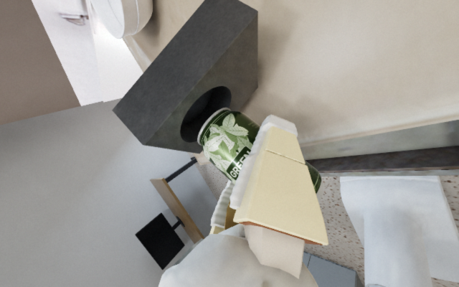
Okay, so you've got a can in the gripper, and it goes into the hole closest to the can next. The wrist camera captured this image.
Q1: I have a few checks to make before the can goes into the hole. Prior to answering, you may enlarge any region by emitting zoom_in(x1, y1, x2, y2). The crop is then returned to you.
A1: zoom_in(140, 70, 260, 190)
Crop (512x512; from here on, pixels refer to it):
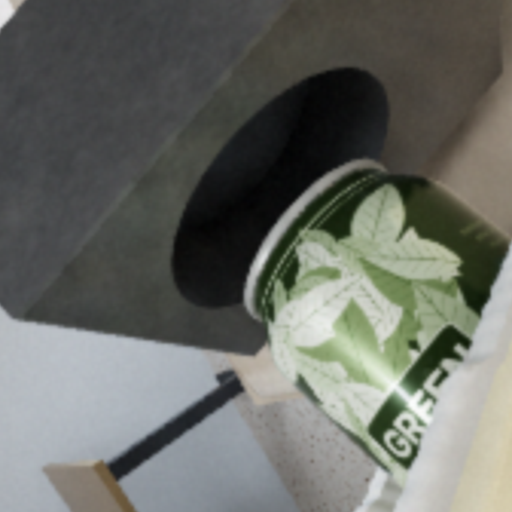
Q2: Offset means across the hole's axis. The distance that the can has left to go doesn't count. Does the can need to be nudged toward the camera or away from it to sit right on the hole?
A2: Toward it
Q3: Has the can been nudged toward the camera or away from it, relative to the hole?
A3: Away from it
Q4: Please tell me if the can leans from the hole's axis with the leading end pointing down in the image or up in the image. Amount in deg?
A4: Down, 1.2 degrees
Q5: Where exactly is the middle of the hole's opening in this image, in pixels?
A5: (291, 199)
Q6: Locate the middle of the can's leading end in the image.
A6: (317, 241)
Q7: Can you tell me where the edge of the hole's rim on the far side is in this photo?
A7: (330, 236)
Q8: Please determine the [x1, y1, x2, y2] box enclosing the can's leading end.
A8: [242, 157, 383, 316]
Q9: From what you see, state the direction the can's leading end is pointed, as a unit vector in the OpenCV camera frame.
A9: [-0.74, -0.64, 0.23]
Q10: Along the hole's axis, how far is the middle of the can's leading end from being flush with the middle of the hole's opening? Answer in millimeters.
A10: 2.7 mm
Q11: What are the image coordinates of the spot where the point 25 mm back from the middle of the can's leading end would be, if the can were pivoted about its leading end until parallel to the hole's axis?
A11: (382, 299)
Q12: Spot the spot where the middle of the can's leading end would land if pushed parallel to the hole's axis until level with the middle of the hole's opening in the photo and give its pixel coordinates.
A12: (310, 235)
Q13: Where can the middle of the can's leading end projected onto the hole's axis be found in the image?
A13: (299, 206)
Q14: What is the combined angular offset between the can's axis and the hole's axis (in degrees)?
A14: 1.2 degrees
